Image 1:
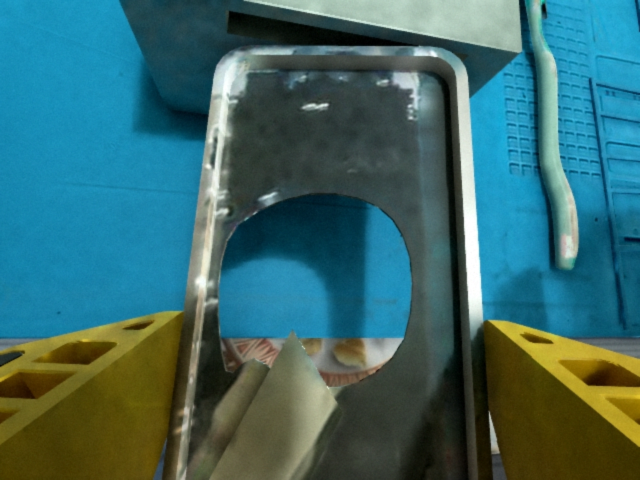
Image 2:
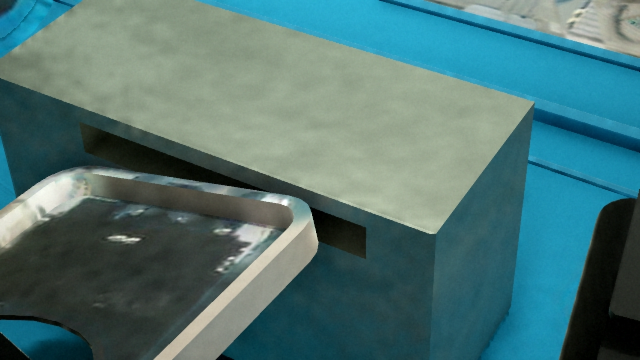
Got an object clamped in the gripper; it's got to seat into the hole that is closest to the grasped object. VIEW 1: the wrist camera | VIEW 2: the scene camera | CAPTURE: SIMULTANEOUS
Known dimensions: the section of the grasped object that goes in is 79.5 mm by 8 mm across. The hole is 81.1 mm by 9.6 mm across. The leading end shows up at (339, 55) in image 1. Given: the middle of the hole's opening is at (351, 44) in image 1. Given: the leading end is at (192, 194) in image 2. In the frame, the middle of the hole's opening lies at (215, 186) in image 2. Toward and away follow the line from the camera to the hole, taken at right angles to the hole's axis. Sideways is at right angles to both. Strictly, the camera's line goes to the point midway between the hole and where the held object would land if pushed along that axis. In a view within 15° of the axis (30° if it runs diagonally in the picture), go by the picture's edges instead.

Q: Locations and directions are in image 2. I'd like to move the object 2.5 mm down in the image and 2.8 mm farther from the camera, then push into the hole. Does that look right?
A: No. That move goes the wrong way. Swing the object's back end 3° down in the image and 2° farther from the camera, pivoting on its leading end. Roll it 14° clockwise, as seen from its back end. Shift the object 2.5 mm down in the image and 2.8 mm closer to the camera. Then slide it straight in.
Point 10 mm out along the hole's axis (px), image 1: (350, 71)
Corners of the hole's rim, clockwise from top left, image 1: (225, 10), (469, 54), (453, 72), (227, 33)
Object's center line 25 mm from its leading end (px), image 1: (337, 122)
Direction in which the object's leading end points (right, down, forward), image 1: [0.04, -0.97, 0.23]
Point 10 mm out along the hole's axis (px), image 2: (190, 211)
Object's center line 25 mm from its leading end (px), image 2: (124, 252)
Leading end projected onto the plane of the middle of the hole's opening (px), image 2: (202, 184)
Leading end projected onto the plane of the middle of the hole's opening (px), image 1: (339, 43)
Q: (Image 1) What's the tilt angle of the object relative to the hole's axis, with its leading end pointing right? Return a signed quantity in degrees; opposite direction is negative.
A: 0
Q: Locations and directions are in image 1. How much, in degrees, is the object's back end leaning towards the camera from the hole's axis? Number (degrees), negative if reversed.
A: 4
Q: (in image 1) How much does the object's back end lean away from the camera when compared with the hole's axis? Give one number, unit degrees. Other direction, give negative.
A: -4
